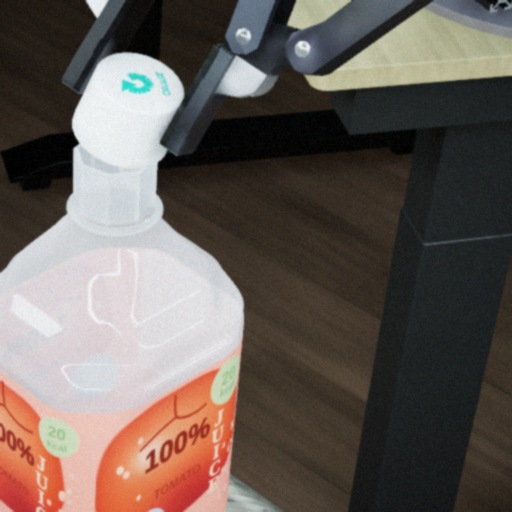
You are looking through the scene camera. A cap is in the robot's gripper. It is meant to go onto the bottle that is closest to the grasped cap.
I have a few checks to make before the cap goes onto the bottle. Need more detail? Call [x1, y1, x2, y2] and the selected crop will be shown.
[20, 50, 200, 230]
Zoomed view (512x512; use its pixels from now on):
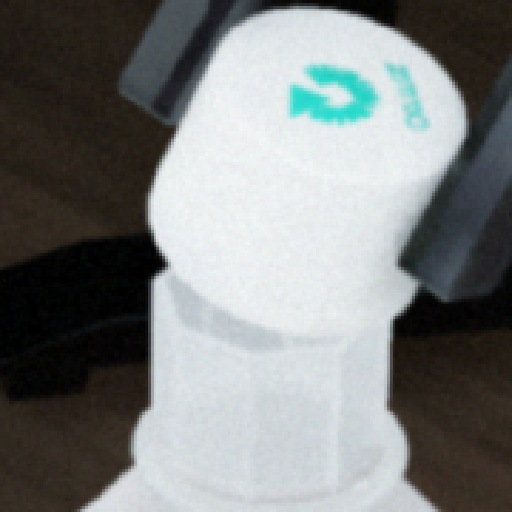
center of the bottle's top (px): (271, 294)
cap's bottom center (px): (285, 238)
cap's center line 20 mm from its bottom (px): (332, 111)
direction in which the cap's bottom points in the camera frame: [-0.32, 0.68, 0.66]
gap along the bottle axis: 0.006 m
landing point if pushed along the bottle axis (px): (283, 284)
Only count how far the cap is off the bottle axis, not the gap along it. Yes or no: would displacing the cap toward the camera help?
Yes
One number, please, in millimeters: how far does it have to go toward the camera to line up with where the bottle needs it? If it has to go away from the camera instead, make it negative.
+2 mm
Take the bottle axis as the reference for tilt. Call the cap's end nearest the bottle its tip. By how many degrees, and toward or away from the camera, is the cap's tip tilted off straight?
9 degrees, away from the camera.
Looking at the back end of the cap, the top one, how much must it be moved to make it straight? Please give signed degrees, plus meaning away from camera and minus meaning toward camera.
+9°
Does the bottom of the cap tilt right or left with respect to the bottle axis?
left
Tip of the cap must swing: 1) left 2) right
2
